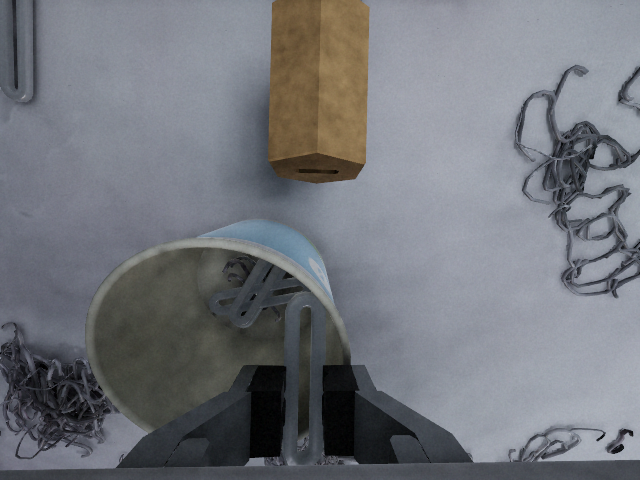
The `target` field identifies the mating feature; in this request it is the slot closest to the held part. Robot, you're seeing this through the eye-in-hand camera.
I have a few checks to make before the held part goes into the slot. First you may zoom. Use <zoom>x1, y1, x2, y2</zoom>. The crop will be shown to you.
<zoom>140, 130, 460, 450</zoom>
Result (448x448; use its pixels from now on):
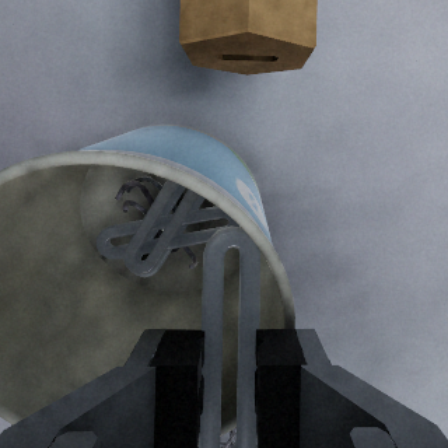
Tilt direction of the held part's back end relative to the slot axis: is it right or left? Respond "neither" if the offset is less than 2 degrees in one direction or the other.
neither
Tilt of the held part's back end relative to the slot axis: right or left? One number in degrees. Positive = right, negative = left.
0
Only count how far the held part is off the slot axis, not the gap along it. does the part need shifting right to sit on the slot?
yes
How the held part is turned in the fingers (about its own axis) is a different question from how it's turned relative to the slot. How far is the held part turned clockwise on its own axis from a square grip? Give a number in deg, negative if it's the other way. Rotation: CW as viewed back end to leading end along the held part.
11
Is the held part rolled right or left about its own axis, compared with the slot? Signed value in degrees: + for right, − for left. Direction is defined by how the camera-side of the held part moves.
13
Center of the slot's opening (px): (247, 58)
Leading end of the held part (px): (232, 226)
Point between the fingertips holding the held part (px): (230, 354)
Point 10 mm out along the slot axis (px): (246, 98)
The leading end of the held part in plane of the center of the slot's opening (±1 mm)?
No
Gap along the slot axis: 41.7 mm
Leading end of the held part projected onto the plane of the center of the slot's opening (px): (237, 58)
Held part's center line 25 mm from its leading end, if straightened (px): (230, 328)
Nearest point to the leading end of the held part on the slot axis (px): (243, 227)
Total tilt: 1 degree
